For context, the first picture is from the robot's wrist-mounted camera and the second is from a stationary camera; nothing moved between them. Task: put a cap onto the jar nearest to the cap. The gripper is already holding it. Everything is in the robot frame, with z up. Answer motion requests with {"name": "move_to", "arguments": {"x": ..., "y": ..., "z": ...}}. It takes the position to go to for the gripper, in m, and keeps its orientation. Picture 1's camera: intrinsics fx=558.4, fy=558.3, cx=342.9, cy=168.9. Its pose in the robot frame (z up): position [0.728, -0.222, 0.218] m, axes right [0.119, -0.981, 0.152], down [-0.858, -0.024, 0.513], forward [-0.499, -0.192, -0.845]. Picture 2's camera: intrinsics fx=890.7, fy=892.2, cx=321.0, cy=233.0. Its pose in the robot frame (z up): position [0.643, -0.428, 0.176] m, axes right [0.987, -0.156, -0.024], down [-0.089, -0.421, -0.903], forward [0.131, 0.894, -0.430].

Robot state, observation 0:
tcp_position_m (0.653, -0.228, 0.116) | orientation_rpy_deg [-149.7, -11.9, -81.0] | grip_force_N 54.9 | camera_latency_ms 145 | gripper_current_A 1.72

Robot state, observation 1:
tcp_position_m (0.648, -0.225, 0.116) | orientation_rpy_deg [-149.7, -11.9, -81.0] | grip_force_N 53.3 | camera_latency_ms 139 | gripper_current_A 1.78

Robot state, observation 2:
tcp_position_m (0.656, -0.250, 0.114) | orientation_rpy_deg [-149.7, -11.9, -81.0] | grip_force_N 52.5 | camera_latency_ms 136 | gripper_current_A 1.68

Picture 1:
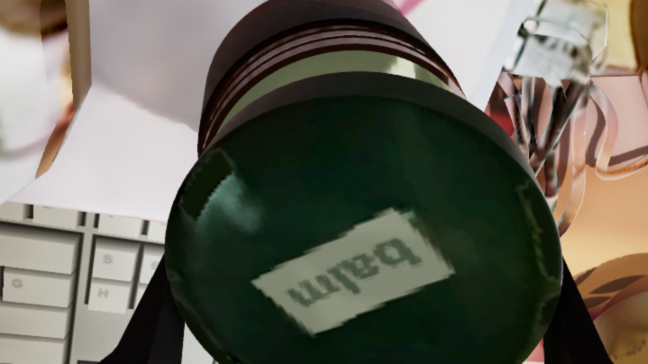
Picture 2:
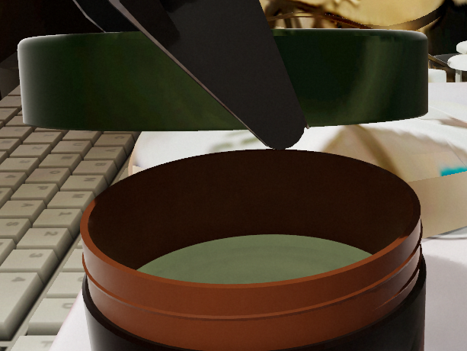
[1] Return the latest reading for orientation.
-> [-149.7, -11.9, -81.0]
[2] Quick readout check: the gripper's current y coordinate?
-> -0.250 m
